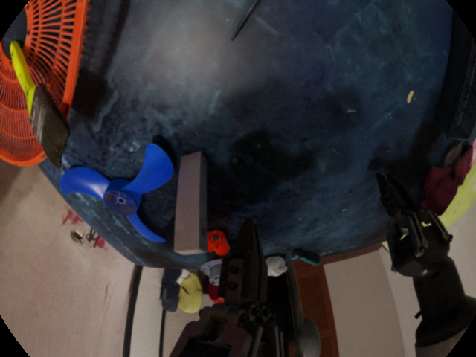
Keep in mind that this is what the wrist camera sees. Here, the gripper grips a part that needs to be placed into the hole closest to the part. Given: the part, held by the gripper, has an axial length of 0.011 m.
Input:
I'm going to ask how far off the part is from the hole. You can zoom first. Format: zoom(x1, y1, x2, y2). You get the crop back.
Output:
zoom(190, 190, 290, 290)
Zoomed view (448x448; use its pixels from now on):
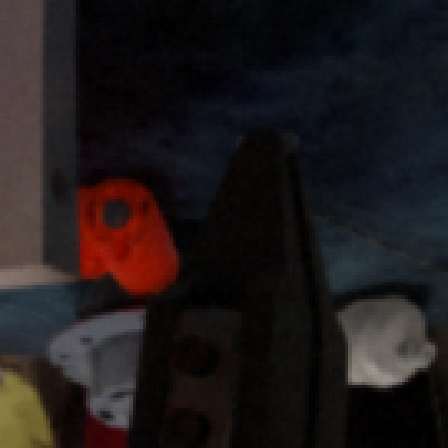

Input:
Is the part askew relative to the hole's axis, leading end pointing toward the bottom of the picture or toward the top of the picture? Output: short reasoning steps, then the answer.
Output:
Leading end at (237, 157)
10 mm back along its center line: (293, 141)
If it were straight, that would be at (294, 146)
The difference has a component of 5.3 px toward the top of the picture
At about 5.9 px/mm, that's 5.3 / 5.9 = 0.9 mm
Its back end leans asin(0.9 / 10) = 5° that way, so its leading end points toward the bottom of the picture
Final answer: Down

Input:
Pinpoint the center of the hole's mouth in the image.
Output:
(59, 187)

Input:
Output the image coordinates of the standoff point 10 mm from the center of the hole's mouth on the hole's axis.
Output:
(109, 179)

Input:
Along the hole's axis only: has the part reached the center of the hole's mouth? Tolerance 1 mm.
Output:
No

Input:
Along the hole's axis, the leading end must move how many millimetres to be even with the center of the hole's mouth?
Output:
34.3 mm

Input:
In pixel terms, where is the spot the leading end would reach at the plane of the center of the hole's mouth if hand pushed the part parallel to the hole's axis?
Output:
(55, 187)

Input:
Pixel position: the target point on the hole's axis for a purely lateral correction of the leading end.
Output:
(239, 157)
